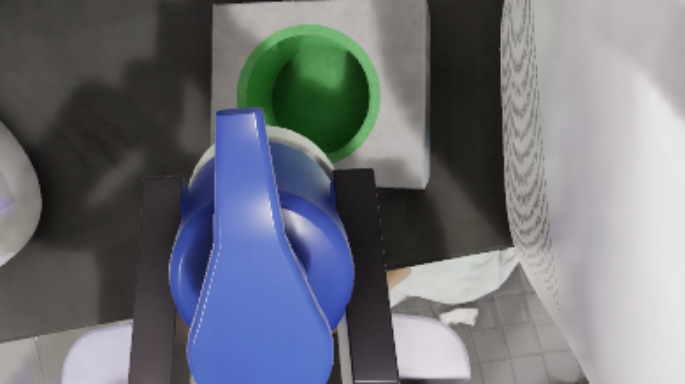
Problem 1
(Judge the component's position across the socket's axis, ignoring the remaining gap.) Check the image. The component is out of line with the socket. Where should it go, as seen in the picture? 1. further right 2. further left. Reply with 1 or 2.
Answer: 1
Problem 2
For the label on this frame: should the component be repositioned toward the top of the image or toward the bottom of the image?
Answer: Top
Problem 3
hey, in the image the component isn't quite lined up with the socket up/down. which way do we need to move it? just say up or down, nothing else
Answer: up
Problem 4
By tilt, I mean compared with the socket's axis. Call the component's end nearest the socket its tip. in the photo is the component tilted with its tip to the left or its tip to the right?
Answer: left
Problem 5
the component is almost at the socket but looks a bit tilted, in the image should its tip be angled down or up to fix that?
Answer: its tip should be angled down.
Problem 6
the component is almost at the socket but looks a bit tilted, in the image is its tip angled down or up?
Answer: its tip is angled up.
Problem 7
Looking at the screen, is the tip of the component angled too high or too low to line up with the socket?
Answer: Too high
